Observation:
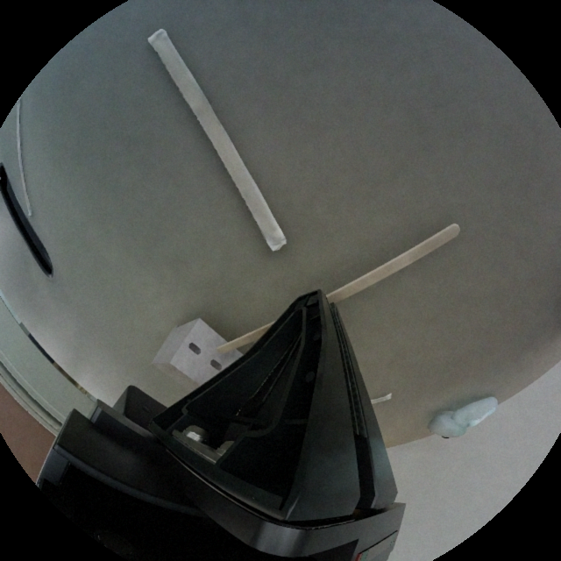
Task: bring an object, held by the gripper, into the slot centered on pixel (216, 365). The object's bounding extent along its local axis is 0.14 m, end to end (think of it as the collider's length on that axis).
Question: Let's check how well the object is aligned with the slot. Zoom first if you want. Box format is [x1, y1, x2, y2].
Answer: [180, 300, 280, 400]
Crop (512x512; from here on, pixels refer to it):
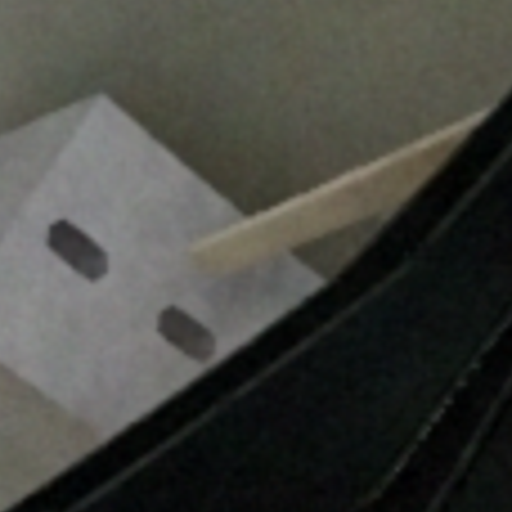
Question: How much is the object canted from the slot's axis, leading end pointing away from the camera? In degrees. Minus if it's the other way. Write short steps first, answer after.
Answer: Leading end at [196, 264]
30 mm back along its center line: [367, 190]
If it were straight, that would be at [344, 243]
The difference has a component of 33.9 px farther from the camera
At about 7.74 px/mm, that's 33.9 / 7.74 = 4.4 mm
Its back end leans asin(4.4 / 30) = 8° that way, so its leading end points closer to the camera
Answer: -8
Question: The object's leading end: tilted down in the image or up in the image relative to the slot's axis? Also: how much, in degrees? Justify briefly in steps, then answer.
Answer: Leading end at [196, 264]
30 mm back along its center line: [367, 190]
If it were straight, that would be at [344, 243]
The difference has a component of 52.3 px up in the image
At about 9.74 px/mm, that's 52.3 / 9.74 = 5.4 mm
Its back end leans asin(5.4 / 30) = 10° that way, so its leading end points down in the image
Answer: down, 10 deg
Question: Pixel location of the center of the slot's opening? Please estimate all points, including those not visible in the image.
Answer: [186, 334]
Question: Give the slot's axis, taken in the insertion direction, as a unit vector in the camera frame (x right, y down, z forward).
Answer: [-0.71, 0.32, 0.63]
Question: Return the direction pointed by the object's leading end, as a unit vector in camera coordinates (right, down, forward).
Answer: [-0.77, 0.46, 0.45]
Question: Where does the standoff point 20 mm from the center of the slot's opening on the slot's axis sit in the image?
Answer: [276, 330]
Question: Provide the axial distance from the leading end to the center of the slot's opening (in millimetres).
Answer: 4.2 mm
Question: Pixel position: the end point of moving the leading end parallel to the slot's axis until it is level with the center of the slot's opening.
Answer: [179, 266]
